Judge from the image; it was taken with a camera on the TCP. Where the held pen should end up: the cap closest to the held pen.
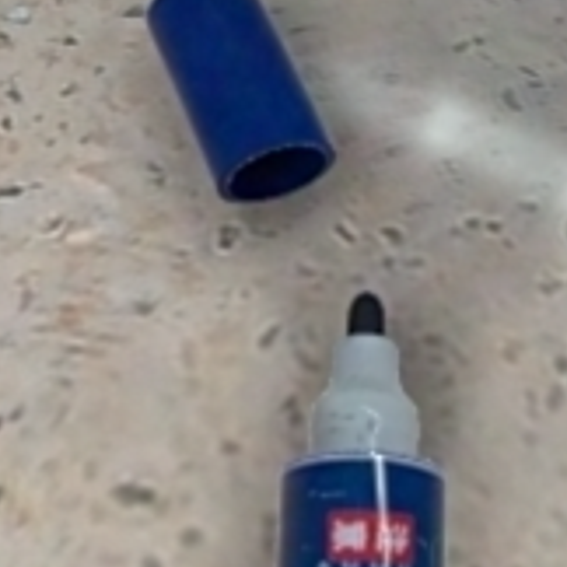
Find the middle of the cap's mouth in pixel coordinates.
[277, 173]
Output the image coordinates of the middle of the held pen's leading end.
[366, 292]
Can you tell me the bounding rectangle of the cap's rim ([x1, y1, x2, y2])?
[228, 146, 325, 199]
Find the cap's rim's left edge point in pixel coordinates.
[230, 192]
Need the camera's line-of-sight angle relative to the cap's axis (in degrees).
62.4 degrees
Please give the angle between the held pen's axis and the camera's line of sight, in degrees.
59.8 degrees
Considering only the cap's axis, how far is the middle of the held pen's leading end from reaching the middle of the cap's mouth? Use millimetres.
20 mm
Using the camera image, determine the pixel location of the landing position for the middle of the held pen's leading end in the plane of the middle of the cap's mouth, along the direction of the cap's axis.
[310, 163]
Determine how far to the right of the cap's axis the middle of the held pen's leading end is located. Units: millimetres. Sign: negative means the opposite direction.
+4
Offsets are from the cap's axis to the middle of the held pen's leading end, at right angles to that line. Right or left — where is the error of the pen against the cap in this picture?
Right
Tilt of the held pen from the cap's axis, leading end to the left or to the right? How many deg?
Right, 19.3 degrees
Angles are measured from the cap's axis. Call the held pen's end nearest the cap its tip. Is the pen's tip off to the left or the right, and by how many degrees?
The right, 19.3°
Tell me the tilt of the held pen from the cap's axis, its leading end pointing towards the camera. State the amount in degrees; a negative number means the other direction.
-14.1
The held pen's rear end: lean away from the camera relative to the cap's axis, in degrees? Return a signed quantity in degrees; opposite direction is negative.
-14.1
